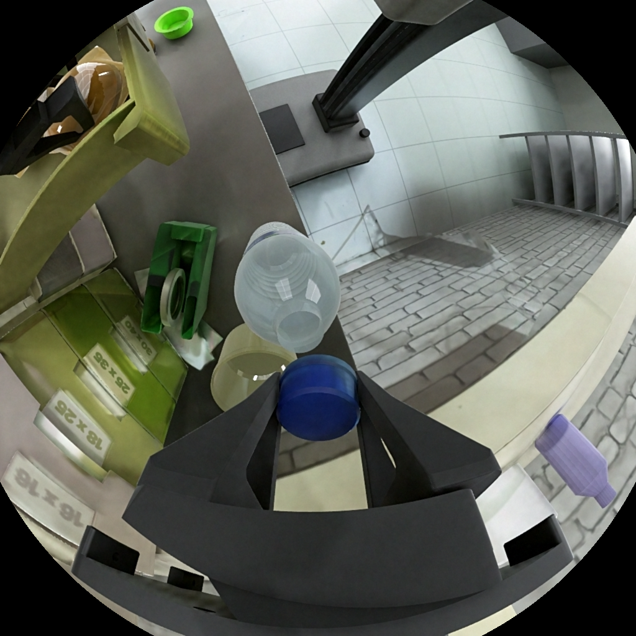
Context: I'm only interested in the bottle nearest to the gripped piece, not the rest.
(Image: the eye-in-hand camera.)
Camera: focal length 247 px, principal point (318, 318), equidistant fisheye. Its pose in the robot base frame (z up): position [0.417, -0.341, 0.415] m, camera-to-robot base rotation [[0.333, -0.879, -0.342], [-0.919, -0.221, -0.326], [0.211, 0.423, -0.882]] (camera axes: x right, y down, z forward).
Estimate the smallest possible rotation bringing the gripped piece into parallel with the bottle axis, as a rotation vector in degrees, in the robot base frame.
[12, 5, 0]

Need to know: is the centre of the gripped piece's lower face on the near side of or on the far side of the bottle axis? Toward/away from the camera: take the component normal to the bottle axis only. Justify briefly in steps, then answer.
Leading end at (318, 386), bottle at (301, 333)
Gap along the axis ≈ 33.4 mm
Pushed straight on, it lands at (306, 347)
Its miss has a component of 15.4 px to the far side
Scale that way ≈ 1.54 px/mm
Offset = 15.4 / 1.54 = 10.0 mm
=> far side

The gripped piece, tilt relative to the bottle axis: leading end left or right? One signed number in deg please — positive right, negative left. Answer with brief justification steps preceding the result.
Leading end at (318, 386)
20 mm back along its center line: (318, 419)
If it were straight, that would be at (329, 418)
The difference has a component of 11.1 px left
At about 2.55 px/mm, that's 11.1 / 2.55 = 4.4 mm
Its tail end leans asin(4.4 / 20) = 13° that way, so its leading end points right
=> +13

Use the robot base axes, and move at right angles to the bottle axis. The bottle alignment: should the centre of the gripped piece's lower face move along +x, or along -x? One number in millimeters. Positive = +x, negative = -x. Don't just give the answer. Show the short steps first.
Move right ≈ -0.2 mm, along [0.55, -0.83, 0.00]
Move to the far side ≈ -10.0 mm, along [-0.83, -0.55, 0.00]
x: -0.2 × 0.55 + -10.0 × -0.83 = 8.2 mm
=> +8.2

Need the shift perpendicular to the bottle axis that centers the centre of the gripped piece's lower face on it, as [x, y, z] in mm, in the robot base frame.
[8.2, 5.7, 0.0]

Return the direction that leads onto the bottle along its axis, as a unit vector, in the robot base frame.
[0.00, 0.00, -1.00]

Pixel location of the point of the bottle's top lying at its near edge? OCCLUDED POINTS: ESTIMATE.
(294, 312)

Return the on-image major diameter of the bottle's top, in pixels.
48 px

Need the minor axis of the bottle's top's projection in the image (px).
41 px

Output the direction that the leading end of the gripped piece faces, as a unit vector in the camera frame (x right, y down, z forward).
[0.01, -0.45, 0.89]

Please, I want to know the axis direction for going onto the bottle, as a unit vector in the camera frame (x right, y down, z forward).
[-0.21, -0.42, 0.88]

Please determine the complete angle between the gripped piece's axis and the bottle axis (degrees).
13°
